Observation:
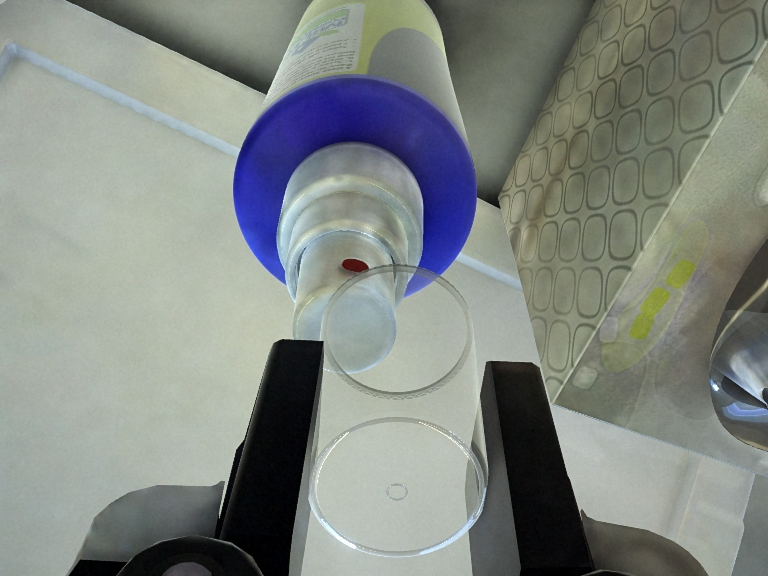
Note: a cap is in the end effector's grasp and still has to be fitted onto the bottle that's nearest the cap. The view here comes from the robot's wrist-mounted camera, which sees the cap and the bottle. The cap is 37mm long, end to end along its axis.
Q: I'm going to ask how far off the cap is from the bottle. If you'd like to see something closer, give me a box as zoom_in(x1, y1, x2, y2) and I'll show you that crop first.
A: zoom_in(270, 240, 600, 570)
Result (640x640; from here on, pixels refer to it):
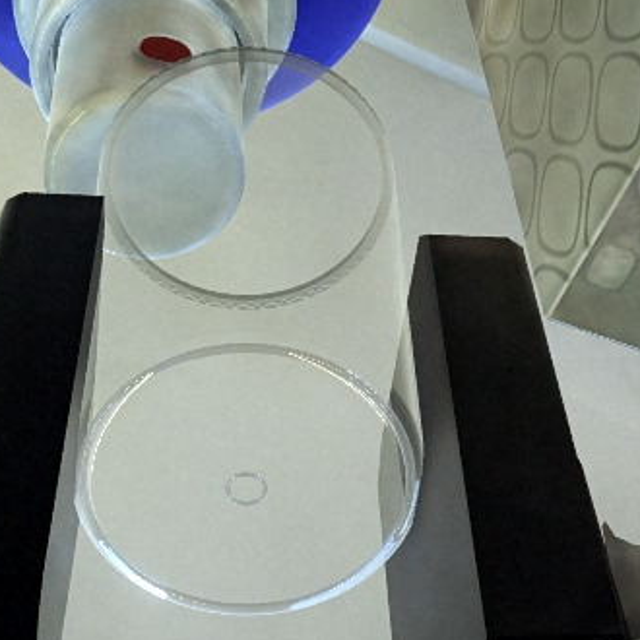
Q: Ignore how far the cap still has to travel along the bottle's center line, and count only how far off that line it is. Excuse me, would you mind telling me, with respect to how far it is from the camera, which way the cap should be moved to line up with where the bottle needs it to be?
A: Farther from the camera
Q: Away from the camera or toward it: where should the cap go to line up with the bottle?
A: Away from it
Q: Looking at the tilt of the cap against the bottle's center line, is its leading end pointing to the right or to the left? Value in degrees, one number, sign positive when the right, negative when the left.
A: 0
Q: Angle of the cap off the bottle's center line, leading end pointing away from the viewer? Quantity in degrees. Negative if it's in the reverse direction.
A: 2
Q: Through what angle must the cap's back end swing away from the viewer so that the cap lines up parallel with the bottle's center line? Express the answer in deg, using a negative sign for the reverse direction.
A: 2
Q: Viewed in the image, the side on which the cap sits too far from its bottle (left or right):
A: Right
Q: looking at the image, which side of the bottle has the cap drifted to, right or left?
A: right
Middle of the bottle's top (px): (143, 180)
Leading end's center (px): (246, 180)
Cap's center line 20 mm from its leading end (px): (246, 325)
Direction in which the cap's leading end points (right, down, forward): [0.01, -0.44, 0.90]
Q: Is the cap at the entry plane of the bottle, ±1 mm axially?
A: Yes
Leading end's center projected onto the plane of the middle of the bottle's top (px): (246, 174)
